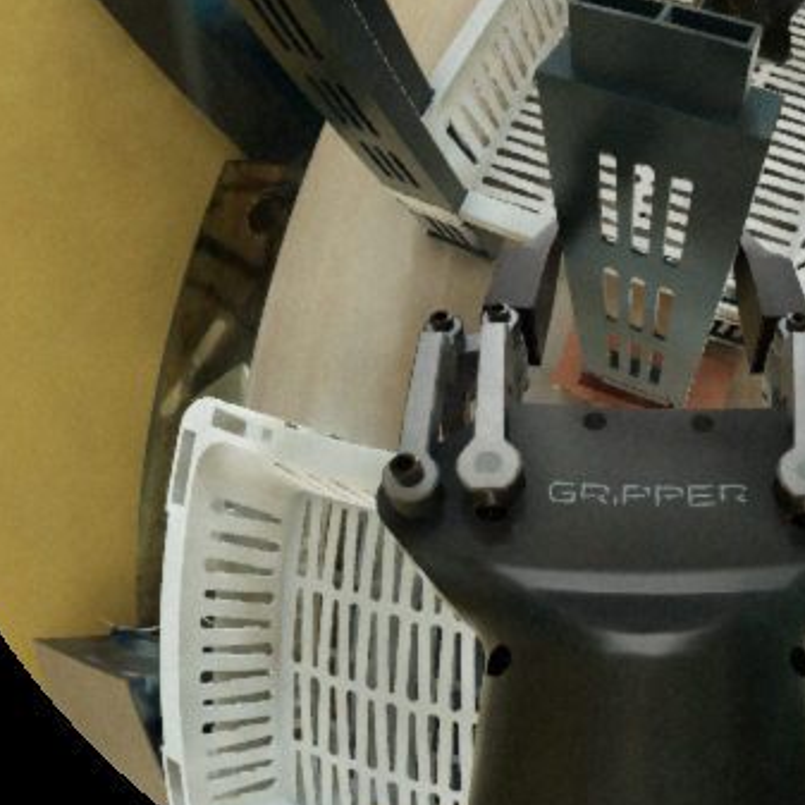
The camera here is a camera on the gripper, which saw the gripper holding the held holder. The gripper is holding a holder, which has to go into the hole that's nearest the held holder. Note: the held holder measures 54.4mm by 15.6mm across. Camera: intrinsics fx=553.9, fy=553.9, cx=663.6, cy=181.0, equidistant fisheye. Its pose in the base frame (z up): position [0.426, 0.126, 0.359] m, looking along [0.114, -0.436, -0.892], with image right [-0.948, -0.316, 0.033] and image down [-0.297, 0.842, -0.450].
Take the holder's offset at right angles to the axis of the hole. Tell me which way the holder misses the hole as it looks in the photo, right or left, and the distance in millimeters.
Right, 4.6 millimeters
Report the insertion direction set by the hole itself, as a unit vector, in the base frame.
[0.00, 0.00, -1.00]
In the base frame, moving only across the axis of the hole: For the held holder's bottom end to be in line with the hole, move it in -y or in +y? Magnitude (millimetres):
+y, 1.1 mm
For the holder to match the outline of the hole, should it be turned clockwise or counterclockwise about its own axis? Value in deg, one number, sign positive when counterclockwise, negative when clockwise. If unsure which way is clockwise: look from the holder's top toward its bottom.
+2
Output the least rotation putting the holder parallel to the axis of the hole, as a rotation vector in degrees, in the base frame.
[-12, -2, 0]
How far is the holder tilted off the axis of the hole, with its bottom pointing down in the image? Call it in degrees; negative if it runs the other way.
+12
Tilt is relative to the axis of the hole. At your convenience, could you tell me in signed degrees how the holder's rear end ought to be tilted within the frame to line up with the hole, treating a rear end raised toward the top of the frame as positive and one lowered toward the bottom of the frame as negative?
-12°
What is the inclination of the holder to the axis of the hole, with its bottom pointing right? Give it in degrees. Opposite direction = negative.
-2
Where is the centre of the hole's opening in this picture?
(629, 386)
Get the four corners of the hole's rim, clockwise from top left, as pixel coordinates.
(587, 356), (681, 388), (672, 416), (577, 383)
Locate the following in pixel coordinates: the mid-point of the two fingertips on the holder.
(647, 219)
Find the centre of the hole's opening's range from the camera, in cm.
31.3 cm
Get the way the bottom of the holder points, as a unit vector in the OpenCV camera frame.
[-0.06, 0.63, 0.78]
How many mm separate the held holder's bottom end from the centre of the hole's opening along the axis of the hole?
Unclear when looking along the axis: about 0 to 28 mm. A side view would help.
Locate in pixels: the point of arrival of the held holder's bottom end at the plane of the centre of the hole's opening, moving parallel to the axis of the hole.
(637, 387)
